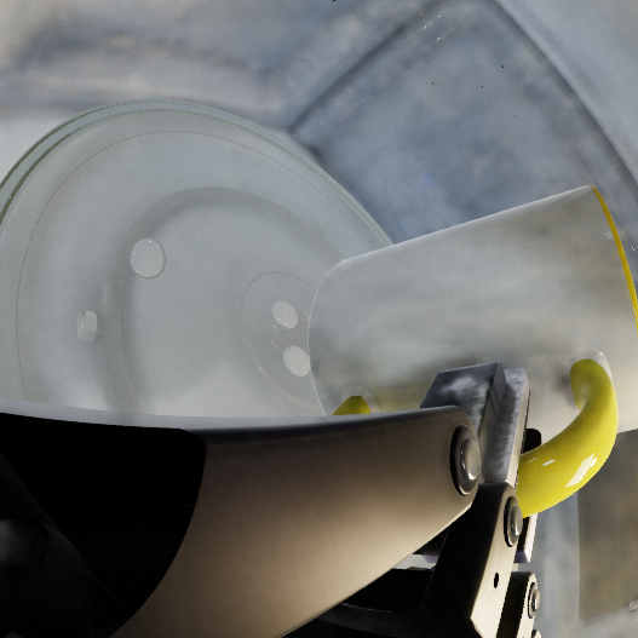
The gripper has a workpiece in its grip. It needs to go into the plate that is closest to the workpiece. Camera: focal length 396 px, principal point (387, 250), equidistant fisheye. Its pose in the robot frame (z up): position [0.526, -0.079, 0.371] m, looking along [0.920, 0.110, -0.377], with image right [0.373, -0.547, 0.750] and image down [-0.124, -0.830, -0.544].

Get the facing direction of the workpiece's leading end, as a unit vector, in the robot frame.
[0.04, 0.30, -0.95]

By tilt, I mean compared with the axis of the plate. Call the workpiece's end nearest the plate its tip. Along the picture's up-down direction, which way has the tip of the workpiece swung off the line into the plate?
Upward

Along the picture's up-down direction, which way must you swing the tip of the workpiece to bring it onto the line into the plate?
Downward

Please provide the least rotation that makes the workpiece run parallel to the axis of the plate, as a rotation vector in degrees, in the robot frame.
[-17, 2, 0]

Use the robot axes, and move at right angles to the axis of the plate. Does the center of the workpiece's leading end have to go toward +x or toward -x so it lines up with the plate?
+x

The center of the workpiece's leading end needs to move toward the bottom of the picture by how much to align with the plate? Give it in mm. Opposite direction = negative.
-22.1

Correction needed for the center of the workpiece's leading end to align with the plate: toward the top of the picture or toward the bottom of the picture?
Up
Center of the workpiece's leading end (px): (371, 357)
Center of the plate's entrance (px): (317, 328)
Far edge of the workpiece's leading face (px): (408, 329)
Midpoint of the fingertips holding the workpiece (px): (493, 413)
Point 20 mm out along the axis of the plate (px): (350, 306)
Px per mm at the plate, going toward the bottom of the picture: 2.3
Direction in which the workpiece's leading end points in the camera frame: [-0.86, 0.26, 0.43]
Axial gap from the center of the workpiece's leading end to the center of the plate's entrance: 17.1 mm
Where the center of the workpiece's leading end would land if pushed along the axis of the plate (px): (342, 374)
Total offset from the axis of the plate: 22.2 mm
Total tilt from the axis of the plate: 18°
